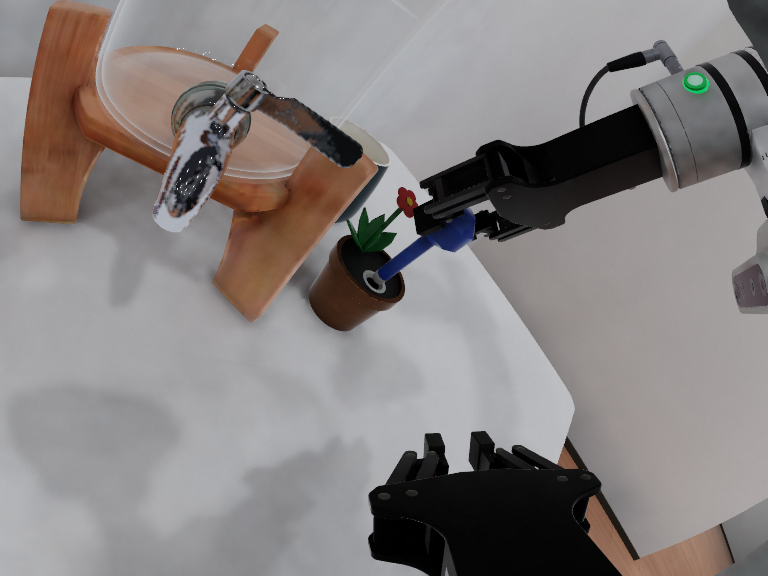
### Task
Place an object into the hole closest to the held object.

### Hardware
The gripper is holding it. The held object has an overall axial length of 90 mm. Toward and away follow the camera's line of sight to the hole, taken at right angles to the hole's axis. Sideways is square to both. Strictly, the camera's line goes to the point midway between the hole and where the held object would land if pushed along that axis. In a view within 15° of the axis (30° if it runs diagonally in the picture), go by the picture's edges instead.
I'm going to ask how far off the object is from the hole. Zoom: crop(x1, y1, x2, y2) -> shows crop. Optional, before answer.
crop(340, 200, 440, 300)
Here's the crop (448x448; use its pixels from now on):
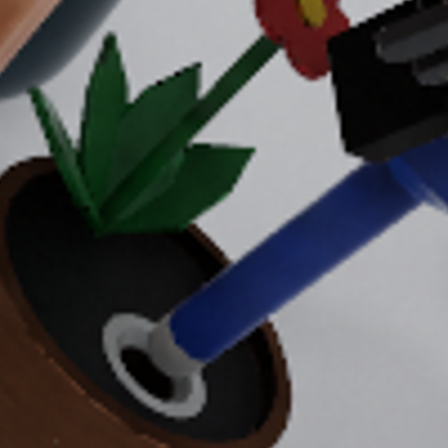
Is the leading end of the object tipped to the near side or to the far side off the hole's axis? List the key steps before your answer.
Leading end at (165,355)
50 mm back along its center line: (373,197)
If it were straight, that would be at (362,167)
The difference has a component of 9.9 px to the near side
At about 2.48 px/mm, that's 9.9 / 2.48 = 4.0 mm
Its back end leans asin(4.0 / 50) = 5° that way, so its leading end points to the far side
Answer: Far side
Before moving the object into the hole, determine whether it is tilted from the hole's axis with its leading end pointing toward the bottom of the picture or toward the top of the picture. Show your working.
Leading end at (165,355)
50 mm back along its center line: (373,197)
If it were straight, that would be at (362,167)
The difference has a component of 29.6 px toward the bottom of the picture
At about 6.45 px/mm, that's 29.6 / 6.45 = 4.6 mm
Its back end leans asin(4.6 / 50) = 5° that way, so its leading end points toward the top of the picture
Answer: Up
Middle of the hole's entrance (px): (155,365)
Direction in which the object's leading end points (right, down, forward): [-0.65, 0.48, 0.59]
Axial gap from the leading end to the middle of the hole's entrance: 3.1 mm
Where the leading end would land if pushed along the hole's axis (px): (154,365)
